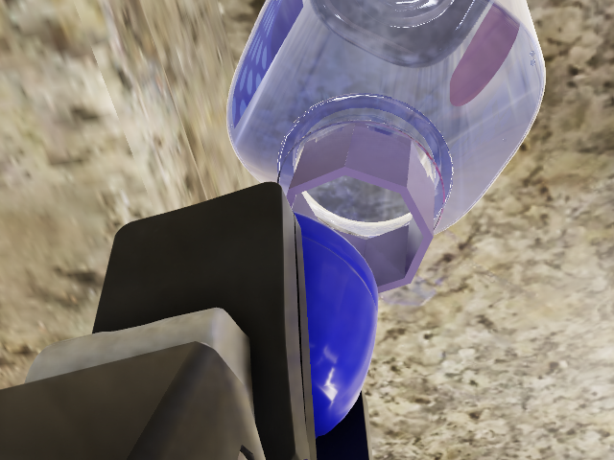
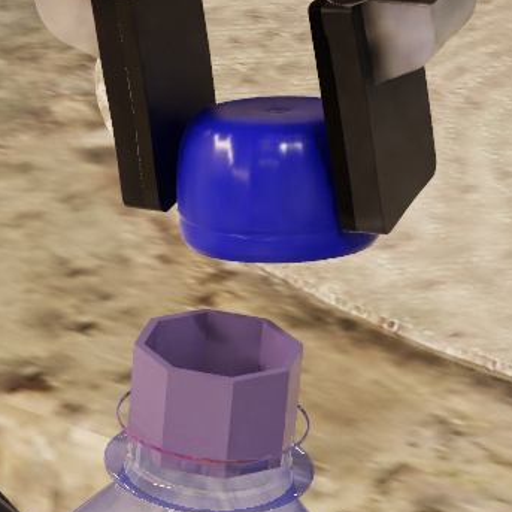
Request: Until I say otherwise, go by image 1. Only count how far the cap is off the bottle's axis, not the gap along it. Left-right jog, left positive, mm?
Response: -9.9 mm
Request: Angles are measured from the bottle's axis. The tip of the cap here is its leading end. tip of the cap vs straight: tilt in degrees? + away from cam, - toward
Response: -11°
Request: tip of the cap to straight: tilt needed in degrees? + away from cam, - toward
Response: +11°
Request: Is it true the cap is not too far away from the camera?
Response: Yes
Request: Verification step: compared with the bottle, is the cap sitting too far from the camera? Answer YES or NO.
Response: NO
